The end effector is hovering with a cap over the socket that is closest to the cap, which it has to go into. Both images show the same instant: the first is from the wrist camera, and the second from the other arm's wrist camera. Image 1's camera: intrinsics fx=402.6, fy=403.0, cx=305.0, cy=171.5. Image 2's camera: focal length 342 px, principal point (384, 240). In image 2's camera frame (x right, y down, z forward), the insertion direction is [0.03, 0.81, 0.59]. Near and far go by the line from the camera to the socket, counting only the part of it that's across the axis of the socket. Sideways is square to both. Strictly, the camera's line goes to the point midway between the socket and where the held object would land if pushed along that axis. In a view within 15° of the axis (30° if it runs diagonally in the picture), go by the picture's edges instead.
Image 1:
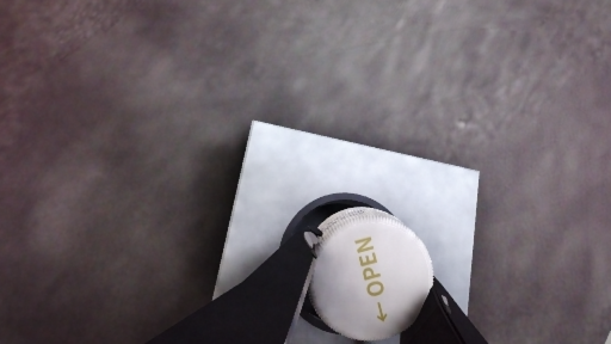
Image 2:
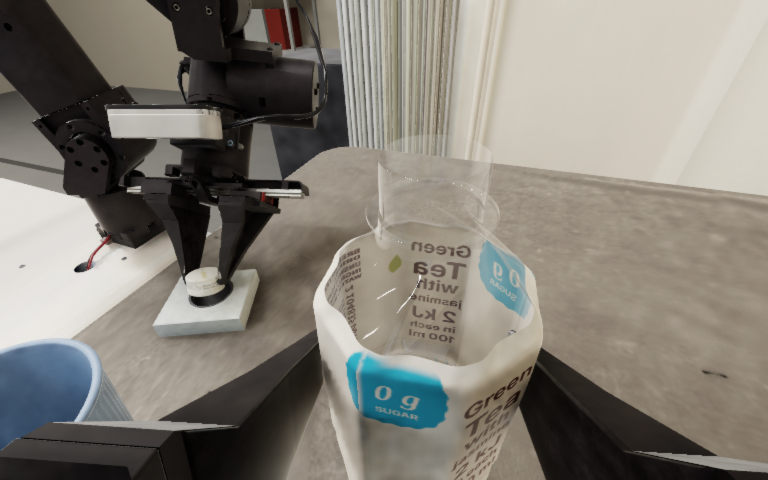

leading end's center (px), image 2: (206, 288)
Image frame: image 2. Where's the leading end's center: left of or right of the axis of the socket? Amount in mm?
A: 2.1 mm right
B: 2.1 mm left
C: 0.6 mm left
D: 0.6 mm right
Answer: B
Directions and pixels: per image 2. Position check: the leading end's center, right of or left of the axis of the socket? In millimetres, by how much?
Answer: left, 2.1 mm
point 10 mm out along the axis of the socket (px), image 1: (357, 261)
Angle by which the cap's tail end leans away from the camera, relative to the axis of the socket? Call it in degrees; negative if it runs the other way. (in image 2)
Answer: 11
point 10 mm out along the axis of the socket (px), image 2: (207, 284)
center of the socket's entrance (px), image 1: (347, 261)
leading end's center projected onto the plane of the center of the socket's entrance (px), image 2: (208, 292)
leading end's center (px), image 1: (360, 262)
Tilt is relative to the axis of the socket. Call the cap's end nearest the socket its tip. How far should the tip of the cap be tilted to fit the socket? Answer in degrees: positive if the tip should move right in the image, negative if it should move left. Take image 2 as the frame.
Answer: +12°
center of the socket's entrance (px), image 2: (211, 292)
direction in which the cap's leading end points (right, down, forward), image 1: [-0.04, -0.06, 1.00]
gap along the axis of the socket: 5.1 mm
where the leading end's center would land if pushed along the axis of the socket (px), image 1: (355, 261)
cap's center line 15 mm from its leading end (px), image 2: (204, 273)
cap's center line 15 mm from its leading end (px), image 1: (371, 280)
